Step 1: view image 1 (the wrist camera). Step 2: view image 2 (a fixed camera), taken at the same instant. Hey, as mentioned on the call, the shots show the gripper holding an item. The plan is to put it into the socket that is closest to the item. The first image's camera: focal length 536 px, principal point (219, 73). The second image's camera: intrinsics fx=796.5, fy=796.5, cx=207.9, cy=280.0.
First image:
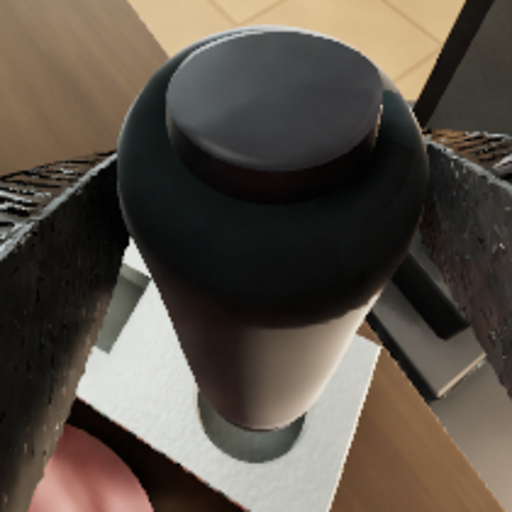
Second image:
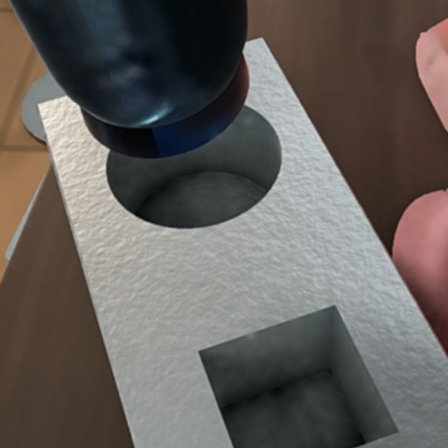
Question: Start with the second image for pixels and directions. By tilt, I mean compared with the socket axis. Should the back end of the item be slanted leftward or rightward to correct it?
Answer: It should be slanted rightward.

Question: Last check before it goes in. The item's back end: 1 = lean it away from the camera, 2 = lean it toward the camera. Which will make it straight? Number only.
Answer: 1

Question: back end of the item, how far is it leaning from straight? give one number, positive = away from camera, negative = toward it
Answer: -4.5°

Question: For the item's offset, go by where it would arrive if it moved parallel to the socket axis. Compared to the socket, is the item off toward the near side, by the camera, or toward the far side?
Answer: Toward the near side, 1 mm.

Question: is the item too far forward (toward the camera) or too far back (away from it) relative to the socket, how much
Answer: too far forward, 1 mm

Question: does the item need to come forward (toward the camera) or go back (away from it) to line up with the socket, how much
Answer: back, 1 mm

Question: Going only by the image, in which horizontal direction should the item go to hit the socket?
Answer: Rightward
